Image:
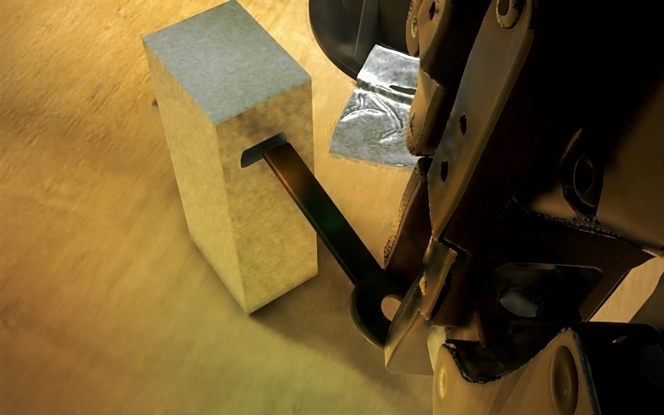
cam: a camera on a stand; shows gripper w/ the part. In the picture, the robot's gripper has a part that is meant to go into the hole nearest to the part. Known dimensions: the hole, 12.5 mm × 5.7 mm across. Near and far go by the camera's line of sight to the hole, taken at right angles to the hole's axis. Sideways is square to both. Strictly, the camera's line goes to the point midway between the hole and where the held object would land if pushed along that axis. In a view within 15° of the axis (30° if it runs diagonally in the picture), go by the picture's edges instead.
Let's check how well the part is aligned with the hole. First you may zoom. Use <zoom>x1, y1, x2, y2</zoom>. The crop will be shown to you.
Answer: <zoom>210, 70, 400, 260</zoom>
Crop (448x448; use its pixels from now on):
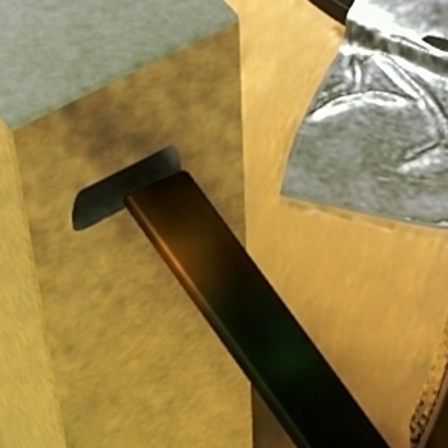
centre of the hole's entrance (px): [126, 187]
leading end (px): [152, 181]
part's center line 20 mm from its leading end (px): [273, 345]
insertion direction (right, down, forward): [-0.57, -0.65, 0.50]
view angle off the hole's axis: 54°
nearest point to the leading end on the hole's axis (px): [137, 200]
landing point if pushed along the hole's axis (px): [141, 168]
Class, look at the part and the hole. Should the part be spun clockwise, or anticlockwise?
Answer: anticlockwise
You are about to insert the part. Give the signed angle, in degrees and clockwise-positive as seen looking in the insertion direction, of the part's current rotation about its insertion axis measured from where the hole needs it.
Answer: +13°
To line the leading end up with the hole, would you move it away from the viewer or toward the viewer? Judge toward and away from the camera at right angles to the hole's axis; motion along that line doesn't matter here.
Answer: away
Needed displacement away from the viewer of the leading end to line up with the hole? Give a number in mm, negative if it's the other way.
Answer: 0.8
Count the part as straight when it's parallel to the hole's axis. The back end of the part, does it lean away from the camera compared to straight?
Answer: Yes
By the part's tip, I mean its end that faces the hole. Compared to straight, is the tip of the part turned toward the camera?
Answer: Yes
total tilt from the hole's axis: 18°
